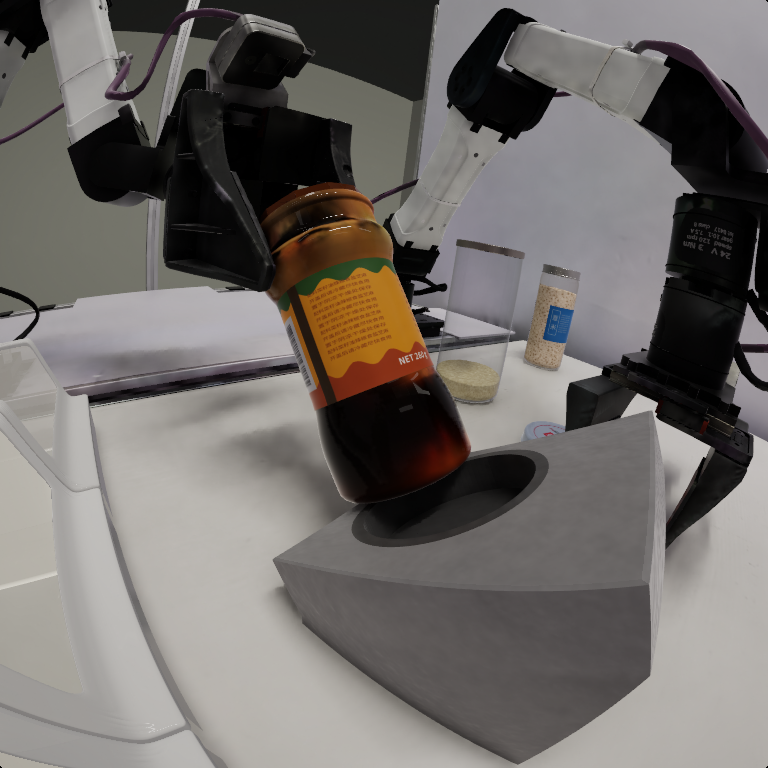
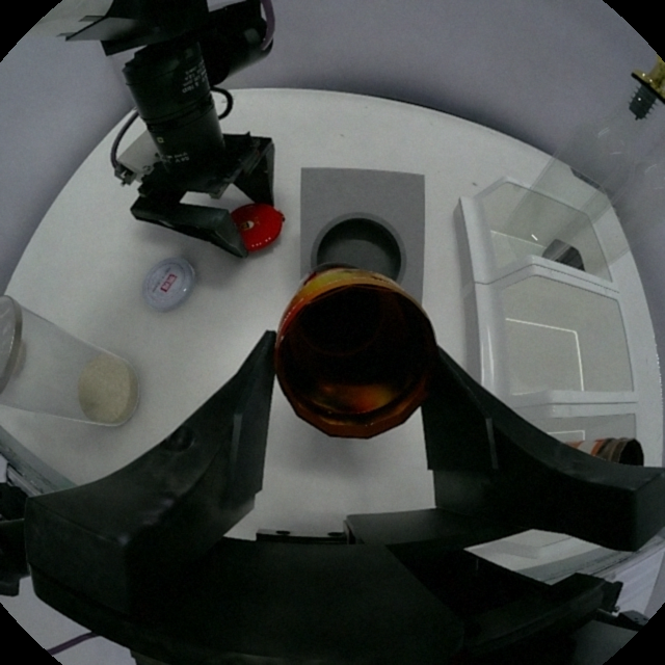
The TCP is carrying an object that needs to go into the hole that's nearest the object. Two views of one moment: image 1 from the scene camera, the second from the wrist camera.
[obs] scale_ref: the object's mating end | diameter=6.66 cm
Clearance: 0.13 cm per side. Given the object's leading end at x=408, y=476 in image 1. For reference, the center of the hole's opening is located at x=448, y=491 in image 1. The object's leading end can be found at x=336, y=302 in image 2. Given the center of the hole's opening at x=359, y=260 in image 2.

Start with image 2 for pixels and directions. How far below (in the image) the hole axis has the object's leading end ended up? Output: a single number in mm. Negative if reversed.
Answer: +34
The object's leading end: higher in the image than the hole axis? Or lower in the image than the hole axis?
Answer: Lower
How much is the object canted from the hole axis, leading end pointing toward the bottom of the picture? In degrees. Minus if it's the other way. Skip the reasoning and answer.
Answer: -1
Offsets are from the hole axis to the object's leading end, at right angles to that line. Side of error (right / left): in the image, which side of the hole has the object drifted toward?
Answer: Left
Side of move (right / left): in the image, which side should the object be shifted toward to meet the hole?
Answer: Right
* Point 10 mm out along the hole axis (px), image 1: x=439, y=468
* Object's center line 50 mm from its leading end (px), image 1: x=370, y=378
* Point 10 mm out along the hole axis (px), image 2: x=361, y=260
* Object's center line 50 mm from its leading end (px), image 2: x=341, y=315
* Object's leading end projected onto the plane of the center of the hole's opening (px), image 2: x=335, y=301
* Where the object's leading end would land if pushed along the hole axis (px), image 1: x=409, y=479
